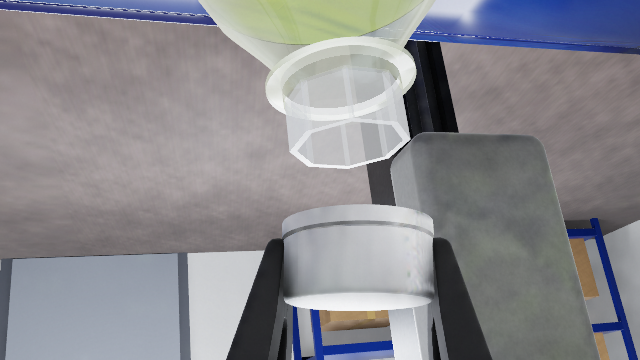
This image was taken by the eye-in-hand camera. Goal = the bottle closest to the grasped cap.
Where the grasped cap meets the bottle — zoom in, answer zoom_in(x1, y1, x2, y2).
zoom_in(200, 30, 520, 350)
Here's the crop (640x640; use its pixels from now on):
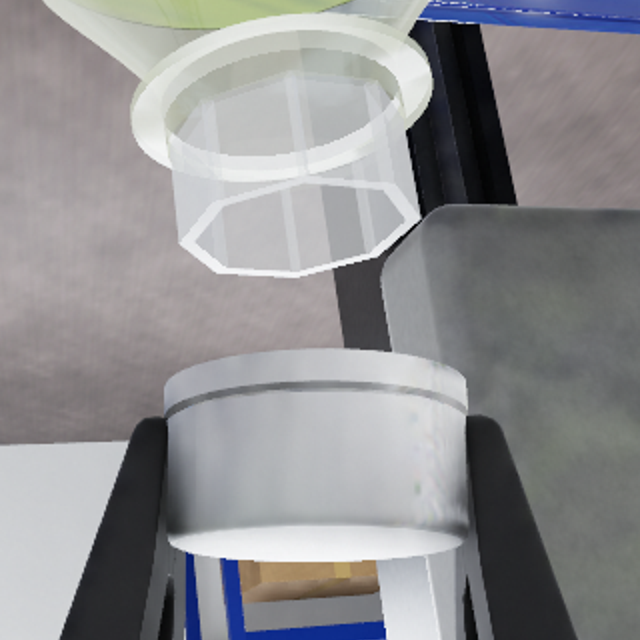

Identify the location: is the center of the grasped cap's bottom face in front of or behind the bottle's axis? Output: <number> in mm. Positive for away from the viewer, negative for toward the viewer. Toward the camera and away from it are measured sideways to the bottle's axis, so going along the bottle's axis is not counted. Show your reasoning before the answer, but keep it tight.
Leading end at [314, 390], bottle at [299, 231]
Gap along the axis ≈ 14.7 mm
Pushed straight on, it lands at [296, 260]
Its miss has a component of 28.5 px away from the viewer
Scale that way ≈ 3.78 px/mm
Offset = 28.5 / 3.78 = 7.5 mm
Answer: 7.5

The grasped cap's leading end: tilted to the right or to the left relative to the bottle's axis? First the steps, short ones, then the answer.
Leading end at [314, 390]
10 mm back along its center line: [316, 486]
If it were straight, that would be at [327, 484]
The difference has a component of 11.0 px to the left
At about 9.96 px/mm, that's 11.0 / 9.96 = 1.1 mm
Its rear end leans asin(1.1 / 10) = 6° that way, so its leading end points to the right
Answer: right

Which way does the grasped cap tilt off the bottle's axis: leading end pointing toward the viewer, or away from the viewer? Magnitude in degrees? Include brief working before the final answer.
If it were straight, the grasped cap would be seen about 73° from end-on
It's seen about 76° from end-on
Its rear end leans 76 - 73 = 3° away from the viewer, so its leading end points toward the viewer
Answer: 3° toward

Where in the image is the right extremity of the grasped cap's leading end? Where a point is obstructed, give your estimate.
[465, 386]

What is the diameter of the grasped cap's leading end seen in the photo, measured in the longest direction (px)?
300

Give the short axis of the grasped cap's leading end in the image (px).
74

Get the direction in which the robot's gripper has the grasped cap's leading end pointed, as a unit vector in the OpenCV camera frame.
[0.00, -0.95, 0.31]

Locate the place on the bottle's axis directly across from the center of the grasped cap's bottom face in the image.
[318, 367]

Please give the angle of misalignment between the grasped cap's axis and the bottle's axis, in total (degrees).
7
